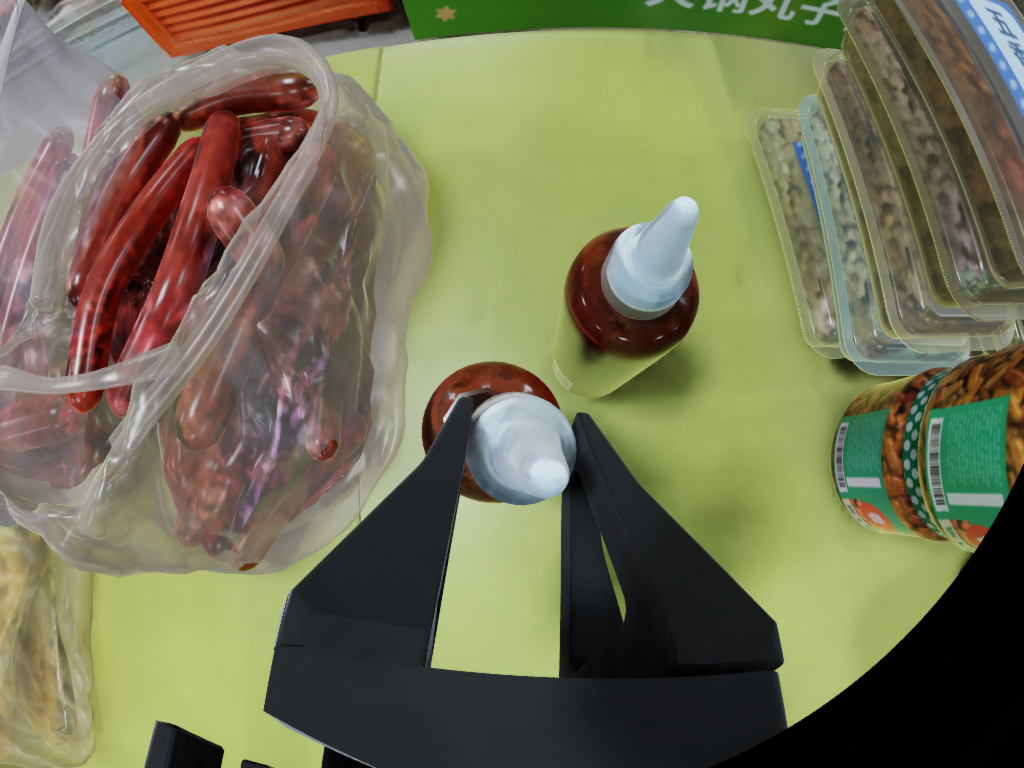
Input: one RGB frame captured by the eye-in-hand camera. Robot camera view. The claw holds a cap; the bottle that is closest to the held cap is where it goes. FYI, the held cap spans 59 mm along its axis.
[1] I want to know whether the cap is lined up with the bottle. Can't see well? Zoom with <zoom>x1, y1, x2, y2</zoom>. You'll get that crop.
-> <zoom>410, 310, 660, 560</zoom>
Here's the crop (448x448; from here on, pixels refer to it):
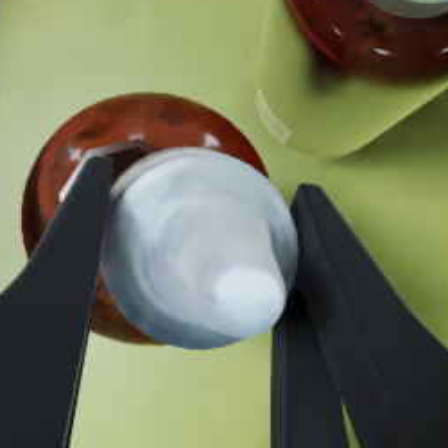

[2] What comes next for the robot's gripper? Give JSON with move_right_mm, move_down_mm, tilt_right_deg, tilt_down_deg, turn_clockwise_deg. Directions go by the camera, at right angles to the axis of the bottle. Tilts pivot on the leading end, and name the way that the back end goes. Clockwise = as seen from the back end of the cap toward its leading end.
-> {"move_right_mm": -9.8, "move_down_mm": -5.3, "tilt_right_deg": -9, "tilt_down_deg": -9, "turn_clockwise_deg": 0}

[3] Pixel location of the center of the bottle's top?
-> (127, 206)

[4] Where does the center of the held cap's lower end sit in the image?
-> (186, 237)

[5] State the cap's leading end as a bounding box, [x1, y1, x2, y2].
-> [95, 147, 274, 325]

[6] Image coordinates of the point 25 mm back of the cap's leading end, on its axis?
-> (206, 258)

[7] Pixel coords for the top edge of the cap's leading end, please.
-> (187, 146)

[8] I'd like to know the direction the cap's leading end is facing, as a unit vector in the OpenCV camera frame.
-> [-0.10, 0.00, 0.99]

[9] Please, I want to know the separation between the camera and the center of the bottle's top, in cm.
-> 15.3 cm

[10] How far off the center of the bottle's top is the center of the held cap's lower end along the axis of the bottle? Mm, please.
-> Unclear from nearly end-on: probably 0 to 12 mm. A side view would help.

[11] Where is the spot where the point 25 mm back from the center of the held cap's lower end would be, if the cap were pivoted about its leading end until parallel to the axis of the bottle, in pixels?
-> (174, 229)

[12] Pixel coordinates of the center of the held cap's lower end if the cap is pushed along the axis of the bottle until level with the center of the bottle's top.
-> (188, 239)

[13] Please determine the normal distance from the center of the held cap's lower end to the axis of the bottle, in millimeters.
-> 11.2

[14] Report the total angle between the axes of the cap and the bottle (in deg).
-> 12.9
